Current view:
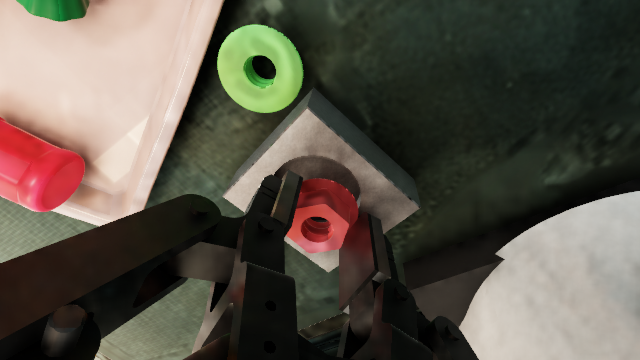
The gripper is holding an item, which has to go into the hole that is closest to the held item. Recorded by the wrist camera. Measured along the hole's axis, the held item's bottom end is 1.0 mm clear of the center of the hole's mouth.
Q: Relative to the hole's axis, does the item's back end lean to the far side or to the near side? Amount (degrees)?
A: 2° to the near side
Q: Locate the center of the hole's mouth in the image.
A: [314, 195]
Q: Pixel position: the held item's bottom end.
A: [319, 210]
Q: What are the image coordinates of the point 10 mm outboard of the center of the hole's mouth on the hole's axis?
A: [312, 210]
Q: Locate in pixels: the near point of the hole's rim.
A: [321, 156]
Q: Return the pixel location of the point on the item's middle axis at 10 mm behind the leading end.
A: [317, 225]
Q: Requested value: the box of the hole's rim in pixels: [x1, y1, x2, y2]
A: [269, 155, 360, 231]
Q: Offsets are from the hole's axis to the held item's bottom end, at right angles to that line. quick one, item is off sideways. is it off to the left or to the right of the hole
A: to the right
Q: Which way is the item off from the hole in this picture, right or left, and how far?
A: Right, 3.3 mm
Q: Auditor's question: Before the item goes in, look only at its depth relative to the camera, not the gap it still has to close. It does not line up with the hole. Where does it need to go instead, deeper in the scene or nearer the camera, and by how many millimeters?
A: Nearer the camera, 6.7 mm
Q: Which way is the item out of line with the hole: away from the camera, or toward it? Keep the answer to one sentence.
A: It is out of line away from the camera.
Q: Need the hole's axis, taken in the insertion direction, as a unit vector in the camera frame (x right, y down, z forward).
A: [0.09, -0.53, 0.84]
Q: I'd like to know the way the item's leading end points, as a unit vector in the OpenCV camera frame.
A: [0.09, -0.51, 0.86]
